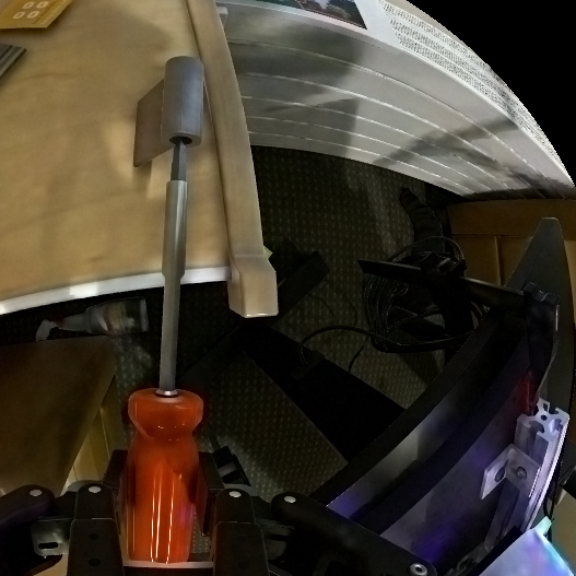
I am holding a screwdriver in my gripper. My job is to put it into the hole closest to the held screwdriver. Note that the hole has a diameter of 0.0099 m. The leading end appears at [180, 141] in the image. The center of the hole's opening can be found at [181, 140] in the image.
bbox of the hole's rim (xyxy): [169, 136, 192, 144]
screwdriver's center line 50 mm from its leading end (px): [174, 250]
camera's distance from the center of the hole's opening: 14.6 cm
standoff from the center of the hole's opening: 2 mm
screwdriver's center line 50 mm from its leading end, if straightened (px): [174, 253]
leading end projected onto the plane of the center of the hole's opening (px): [180, 137]
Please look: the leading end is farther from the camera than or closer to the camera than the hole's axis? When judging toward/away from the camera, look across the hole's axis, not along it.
closer
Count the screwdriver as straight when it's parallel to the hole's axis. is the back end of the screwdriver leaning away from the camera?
no
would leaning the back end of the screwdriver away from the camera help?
yes
